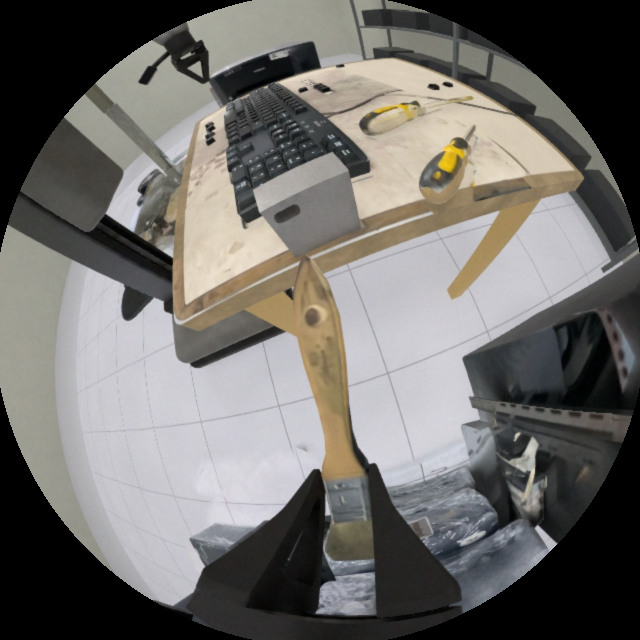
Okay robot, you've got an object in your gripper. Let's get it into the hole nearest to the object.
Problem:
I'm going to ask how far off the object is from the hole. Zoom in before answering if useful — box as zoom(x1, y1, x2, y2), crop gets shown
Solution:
zoom(180, 160, 400, 380)
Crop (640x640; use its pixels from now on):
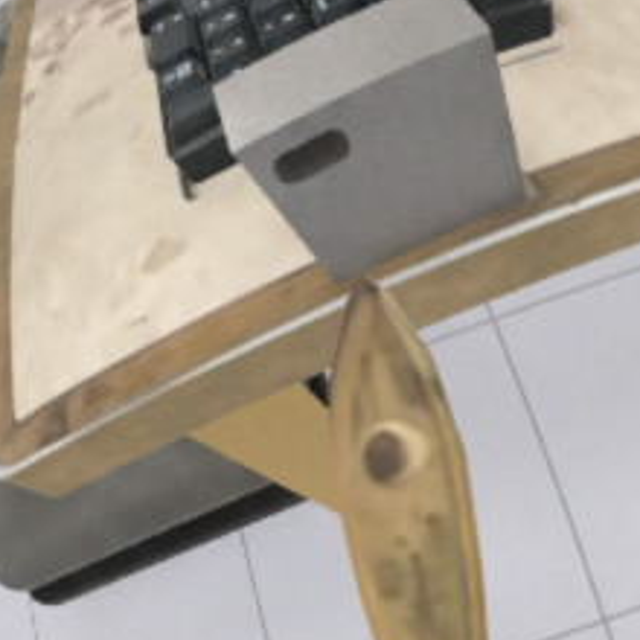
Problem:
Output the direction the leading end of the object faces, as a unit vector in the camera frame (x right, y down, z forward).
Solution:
[-0.18, -0.97, 0.18]
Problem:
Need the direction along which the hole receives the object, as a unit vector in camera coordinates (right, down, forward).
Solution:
[-0.34, -0.89, 0.31]
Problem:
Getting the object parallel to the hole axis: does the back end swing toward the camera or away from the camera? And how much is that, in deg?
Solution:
toward, 7°
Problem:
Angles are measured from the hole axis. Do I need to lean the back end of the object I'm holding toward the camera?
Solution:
Yes.
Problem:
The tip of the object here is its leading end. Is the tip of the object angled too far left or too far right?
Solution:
Too far right
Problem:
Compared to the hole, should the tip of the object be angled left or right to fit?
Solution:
Left.
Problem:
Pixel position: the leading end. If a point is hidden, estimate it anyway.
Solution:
(364, 280)
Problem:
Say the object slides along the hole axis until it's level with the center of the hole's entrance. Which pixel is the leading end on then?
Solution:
(314, 158)
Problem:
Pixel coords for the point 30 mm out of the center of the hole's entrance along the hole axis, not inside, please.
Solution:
(354, 261)
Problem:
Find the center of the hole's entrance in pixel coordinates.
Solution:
(312, 157)
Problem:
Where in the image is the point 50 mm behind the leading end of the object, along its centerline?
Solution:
(416, 558)
